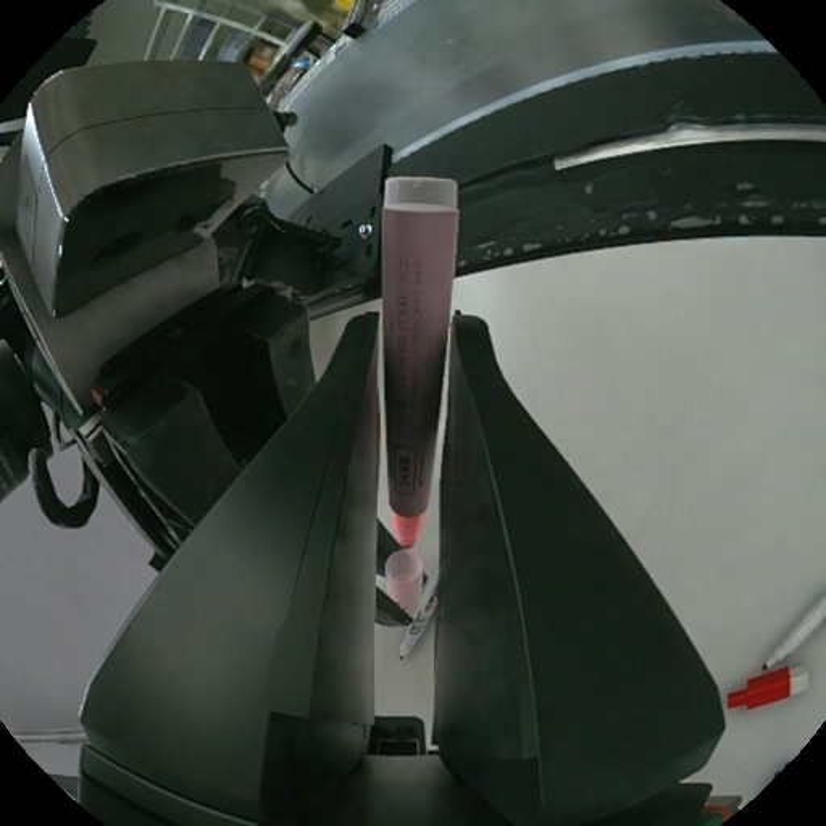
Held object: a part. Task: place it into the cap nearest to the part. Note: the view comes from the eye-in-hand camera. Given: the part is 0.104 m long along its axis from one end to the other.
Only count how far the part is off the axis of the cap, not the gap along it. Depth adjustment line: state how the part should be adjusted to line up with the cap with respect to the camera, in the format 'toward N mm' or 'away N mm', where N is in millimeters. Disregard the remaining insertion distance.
toward 6 mm

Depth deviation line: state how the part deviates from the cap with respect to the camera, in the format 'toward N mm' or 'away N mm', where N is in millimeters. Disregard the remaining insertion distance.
away 6 mm

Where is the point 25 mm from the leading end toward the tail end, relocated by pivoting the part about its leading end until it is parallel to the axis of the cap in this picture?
(407, 506)

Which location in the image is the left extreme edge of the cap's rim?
(388, 566)

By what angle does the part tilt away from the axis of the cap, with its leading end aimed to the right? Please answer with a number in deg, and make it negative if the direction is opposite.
0

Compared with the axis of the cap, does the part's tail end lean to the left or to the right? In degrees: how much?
0°

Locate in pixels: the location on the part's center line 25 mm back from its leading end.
(408, 505)

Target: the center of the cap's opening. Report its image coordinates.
(404, 566)

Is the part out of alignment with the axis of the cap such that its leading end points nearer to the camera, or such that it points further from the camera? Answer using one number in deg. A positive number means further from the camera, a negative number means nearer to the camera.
-1

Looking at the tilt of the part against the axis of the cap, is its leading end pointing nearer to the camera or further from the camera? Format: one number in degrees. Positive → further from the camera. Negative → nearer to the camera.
-1

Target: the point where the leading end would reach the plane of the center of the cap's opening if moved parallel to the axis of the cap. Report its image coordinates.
(406, 552)

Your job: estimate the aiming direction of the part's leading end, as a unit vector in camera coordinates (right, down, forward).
[-0.03, 0.77, 0.64]

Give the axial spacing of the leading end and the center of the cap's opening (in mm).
3

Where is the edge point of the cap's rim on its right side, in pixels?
(420, 566)

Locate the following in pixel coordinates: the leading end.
(406, 547)
